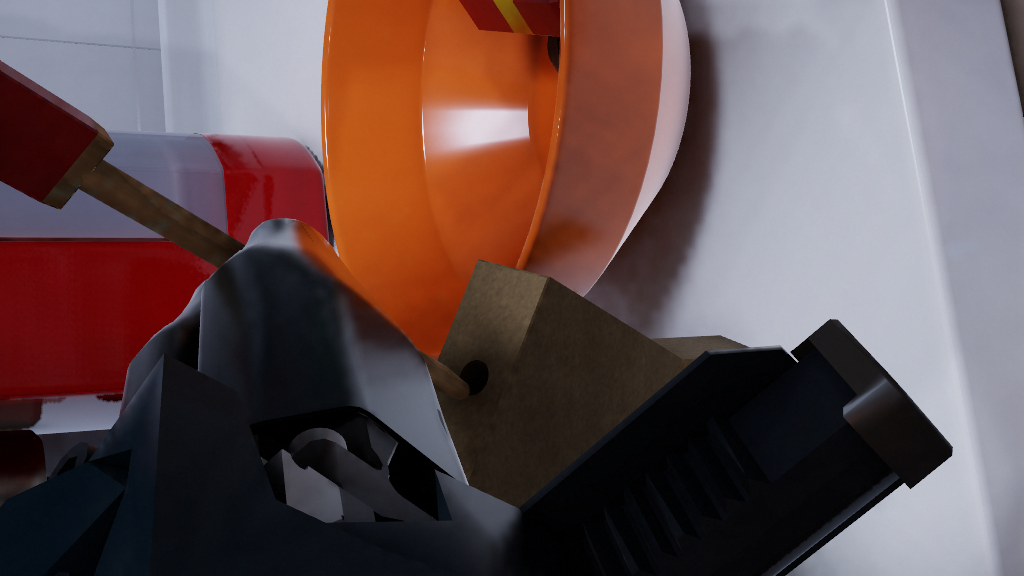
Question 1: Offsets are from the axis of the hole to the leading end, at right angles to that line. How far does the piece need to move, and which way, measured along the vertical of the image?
3 mm toward the top
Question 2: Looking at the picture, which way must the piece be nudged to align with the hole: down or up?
Up
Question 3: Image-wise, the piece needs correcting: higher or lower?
Higher
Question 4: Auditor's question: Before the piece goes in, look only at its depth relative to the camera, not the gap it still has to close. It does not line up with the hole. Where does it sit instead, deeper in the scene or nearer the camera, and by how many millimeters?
Nearer the camera, 1 mm
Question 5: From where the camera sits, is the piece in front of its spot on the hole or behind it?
in front
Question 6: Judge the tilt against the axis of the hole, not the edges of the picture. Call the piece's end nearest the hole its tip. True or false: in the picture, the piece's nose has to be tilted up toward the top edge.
True
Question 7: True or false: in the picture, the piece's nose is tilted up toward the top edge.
False
